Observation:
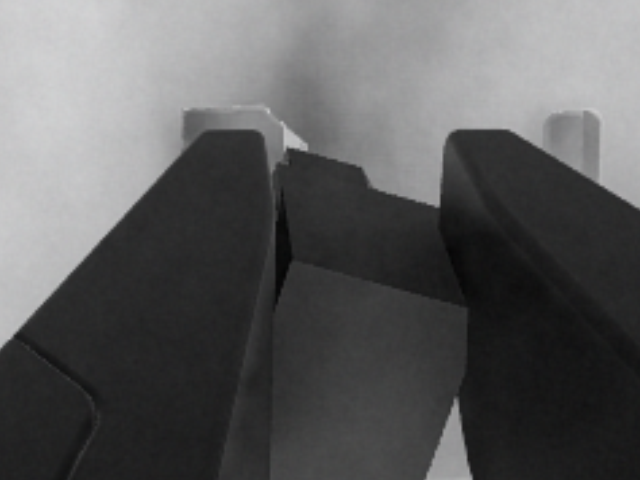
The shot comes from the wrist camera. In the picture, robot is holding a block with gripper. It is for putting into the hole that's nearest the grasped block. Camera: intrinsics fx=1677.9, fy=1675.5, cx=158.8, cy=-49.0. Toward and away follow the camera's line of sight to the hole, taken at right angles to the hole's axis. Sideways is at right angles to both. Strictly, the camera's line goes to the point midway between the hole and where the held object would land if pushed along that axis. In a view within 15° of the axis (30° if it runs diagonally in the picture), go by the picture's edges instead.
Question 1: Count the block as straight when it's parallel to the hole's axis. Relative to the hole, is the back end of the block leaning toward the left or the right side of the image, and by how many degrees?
Toward the left side, 7 degrees

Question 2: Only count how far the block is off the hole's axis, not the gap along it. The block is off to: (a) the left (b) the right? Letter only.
b

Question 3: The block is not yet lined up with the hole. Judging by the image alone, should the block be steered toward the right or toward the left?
Toward the left

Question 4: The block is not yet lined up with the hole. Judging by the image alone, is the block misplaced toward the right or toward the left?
Toward the right
